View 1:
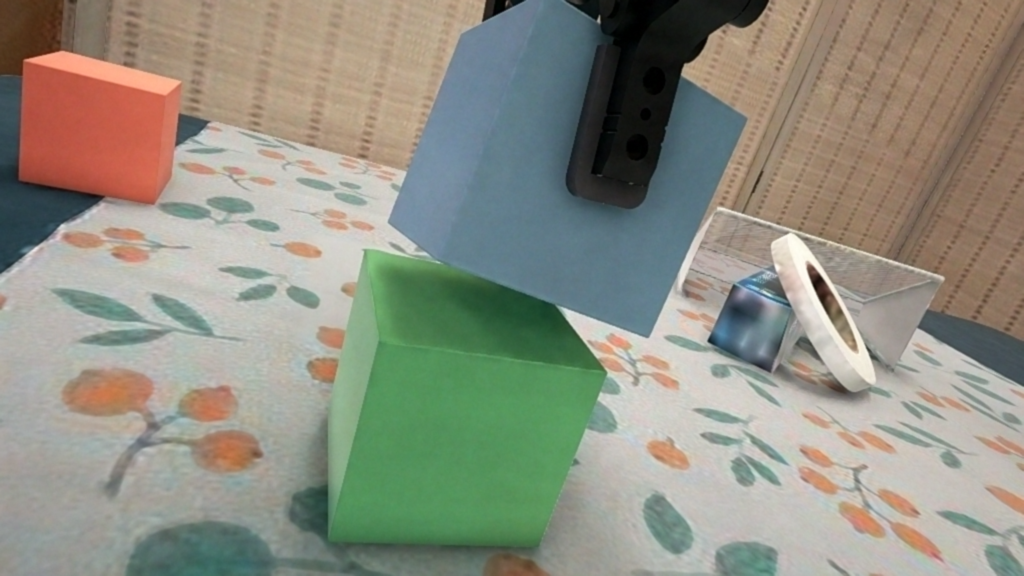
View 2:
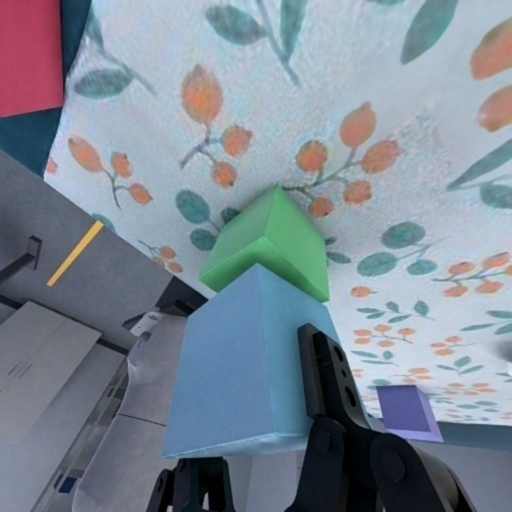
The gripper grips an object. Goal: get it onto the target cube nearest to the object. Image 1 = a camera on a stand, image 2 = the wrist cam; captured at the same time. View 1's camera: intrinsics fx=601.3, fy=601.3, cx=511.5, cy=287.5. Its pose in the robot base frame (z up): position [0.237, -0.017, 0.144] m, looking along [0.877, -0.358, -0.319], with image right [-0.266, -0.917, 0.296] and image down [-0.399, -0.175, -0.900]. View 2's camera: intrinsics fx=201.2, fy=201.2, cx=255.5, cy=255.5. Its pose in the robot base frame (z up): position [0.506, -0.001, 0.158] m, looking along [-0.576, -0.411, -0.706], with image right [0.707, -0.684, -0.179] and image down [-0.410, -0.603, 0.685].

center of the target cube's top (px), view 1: (476, 304)
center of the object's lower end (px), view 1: (507, 276)
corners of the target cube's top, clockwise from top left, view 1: (364, 247), (539, 281), (610, 372), (377, 338)
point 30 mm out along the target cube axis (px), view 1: (502, 220)
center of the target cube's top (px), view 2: (260, 289)
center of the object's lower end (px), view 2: (258, 311)
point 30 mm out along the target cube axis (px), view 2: (253, 328)
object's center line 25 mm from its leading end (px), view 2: (261, 347)
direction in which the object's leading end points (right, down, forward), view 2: [-0.07, -0.68, 0.73]
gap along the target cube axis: 13.3 mm
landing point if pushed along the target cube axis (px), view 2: (261, 295)
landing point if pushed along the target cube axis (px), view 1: (495, 312)
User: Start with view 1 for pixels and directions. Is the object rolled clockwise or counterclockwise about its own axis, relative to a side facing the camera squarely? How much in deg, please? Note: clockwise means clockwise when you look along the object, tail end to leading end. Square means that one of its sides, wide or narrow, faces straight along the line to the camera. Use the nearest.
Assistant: 24.6 degrees counterclockwise
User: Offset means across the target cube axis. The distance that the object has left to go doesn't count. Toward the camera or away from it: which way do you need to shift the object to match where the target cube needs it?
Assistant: Away
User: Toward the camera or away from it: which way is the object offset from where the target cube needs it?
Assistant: Toward
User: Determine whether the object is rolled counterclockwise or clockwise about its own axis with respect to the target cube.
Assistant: counterclockwise
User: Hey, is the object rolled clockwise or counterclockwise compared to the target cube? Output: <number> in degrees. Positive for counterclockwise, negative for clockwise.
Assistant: 2.3
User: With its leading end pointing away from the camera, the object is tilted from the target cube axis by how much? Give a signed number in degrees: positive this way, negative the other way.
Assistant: -13.5
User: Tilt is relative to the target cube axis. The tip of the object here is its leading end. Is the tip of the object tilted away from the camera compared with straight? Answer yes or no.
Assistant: no
